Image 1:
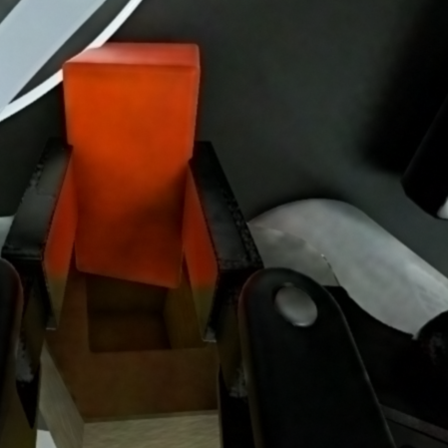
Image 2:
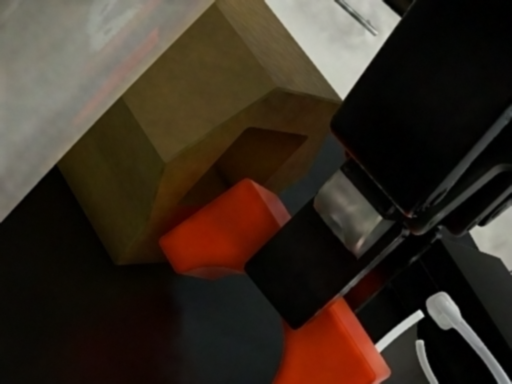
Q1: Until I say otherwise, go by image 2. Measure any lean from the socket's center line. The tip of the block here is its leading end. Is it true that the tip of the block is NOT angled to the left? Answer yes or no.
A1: yes
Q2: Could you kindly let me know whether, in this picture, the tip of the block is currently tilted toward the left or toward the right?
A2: The tip is tilted toward the right.
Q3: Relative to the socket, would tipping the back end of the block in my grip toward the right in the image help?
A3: Yes
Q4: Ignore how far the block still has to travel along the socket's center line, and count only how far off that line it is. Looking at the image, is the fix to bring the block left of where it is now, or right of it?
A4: The fix is to bring it right.
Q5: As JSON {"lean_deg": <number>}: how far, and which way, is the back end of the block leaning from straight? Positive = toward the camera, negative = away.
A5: {"lean_deg": -6}
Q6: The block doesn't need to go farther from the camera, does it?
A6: No, it doesn't.
